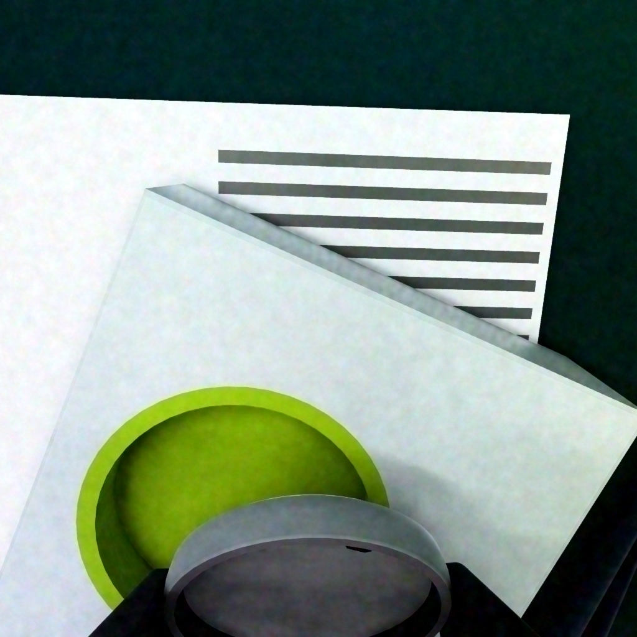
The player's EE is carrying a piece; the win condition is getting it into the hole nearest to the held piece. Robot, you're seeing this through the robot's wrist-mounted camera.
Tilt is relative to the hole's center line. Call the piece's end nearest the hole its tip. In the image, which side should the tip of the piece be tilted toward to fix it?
Right

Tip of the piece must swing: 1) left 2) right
2

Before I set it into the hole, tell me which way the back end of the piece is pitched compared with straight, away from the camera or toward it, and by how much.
Away from the camera by 23°

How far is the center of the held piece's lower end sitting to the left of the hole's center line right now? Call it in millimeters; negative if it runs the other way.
-13.9

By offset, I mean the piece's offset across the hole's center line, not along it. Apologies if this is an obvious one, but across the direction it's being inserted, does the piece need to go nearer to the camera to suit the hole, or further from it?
further

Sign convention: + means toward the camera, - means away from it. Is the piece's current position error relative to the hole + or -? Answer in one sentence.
The error is +.
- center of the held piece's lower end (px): (307, 566)
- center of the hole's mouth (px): (235, 533)
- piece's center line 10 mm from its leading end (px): (308, 623)
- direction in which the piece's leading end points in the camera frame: [-0.03, -0.61, 0.79]
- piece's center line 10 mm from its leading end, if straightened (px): (308, 607)
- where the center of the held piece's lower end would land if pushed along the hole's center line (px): (306, 529)
